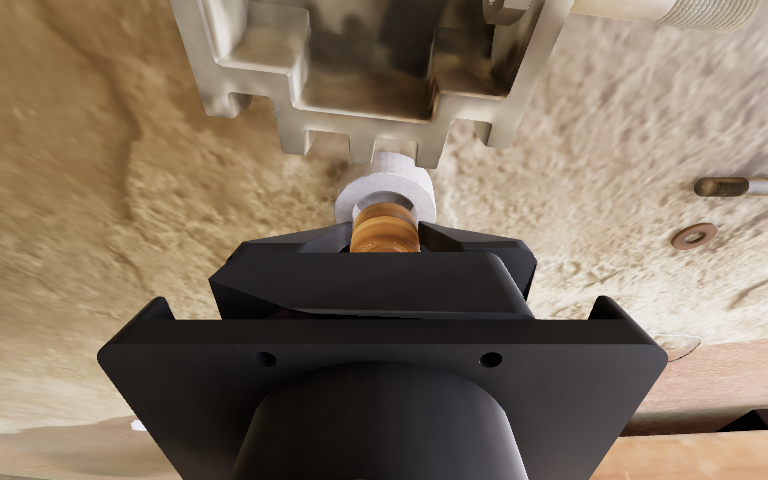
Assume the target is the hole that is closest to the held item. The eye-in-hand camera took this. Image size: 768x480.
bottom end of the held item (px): (385, 227)
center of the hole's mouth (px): (384, 217)
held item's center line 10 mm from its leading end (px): (385, 239)
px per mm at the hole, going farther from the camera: 1.4
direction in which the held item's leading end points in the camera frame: [0.00, -0.66, 0.76]
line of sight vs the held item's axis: 38 degrees
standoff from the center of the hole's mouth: 5.9 mm
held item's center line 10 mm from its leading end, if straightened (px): (384, 240)
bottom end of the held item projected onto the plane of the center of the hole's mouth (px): (385, 219)
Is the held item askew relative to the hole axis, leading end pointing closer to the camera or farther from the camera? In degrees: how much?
5 degrees farther
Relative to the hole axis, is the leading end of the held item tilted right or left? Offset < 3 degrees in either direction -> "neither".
neither
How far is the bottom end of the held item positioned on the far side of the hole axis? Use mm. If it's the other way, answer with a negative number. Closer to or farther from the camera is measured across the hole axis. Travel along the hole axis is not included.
2.0
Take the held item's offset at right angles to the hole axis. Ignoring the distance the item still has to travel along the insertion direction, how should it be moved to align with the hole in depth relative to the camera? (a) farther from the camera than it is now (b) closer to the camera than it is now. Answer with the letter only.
b
